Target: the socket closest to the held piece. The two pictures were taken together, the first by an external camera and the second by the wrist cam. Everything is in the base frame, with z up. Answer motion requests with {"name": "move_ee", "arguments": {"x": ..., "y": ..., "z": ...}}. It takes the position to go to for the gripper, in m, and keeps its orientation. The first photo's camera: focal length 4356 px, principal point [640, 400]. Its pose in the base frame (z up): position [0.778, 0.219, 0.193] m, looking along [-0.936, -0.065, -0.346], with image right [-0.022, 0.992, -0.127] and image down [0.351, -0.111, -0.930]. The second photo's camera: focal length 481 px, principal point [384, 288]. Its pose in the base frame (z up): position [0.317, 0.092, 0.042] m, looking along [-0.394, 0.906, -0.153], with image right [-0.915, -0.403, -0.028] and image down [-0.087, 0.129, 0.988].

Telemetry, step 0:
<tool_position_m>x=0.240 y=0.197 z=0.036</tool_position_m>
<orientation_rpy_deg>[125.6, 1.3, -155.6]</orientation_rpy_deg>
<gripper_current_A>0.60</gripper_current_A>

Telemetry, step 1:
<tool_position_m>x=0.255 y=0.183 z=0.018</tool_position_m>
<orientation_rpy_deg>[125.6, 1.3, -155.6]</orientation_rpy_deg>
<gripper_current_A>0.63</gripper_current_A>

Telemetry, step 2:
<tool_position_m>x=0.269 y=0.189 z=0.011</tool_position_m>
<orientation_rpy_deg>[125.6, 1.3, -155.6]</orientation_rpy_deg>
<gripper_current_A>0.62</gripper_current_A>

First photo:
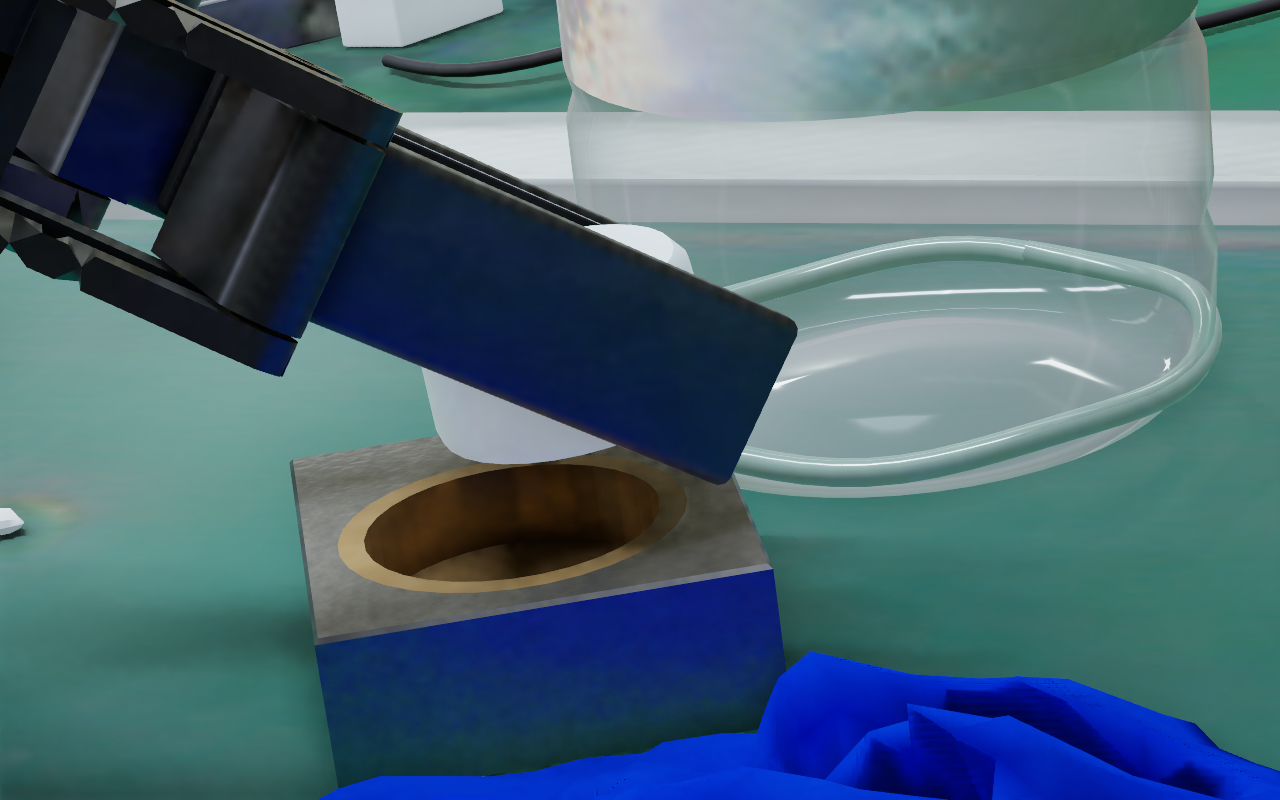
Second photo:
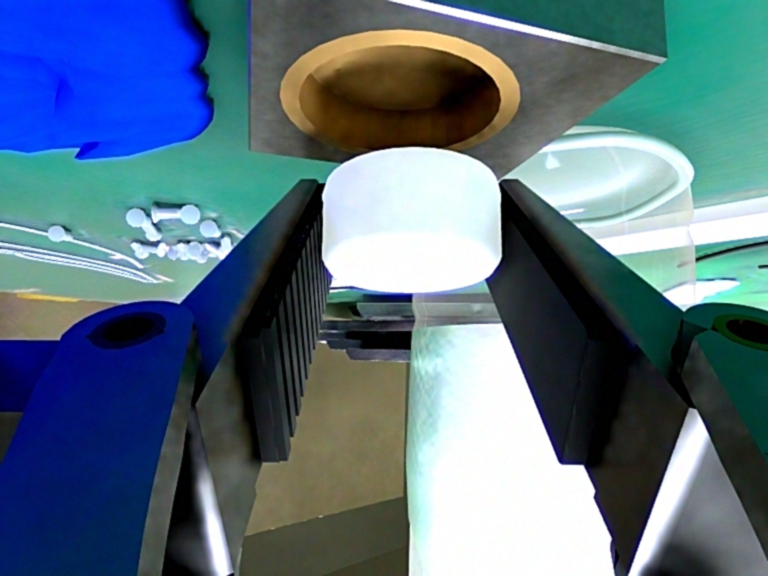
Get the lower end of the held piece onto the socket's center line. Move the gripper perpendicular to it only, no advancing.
{"name": "move_ee", "arguments": {"x": 0.276, "y": 0.179, "z": 0.011}}
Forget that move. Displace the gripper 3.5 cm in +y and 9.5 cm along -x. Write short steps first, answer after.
Now at x=0.269 y=0.189 z=0.011
Move by x=-0.095 y=0.035 z=0.000
x: 0.269 - 0.095 = 0.174
y: 0.189 + 0.035 = 0.224
z: 0.011 + 0.000 = 0.011
Answer: {"name": "move_ee", "arguments": {"x": 0.174, "y": 0.224, "z": 0.011}}
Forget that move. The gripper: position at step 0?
x=0.240 y=0.197 z=0.036
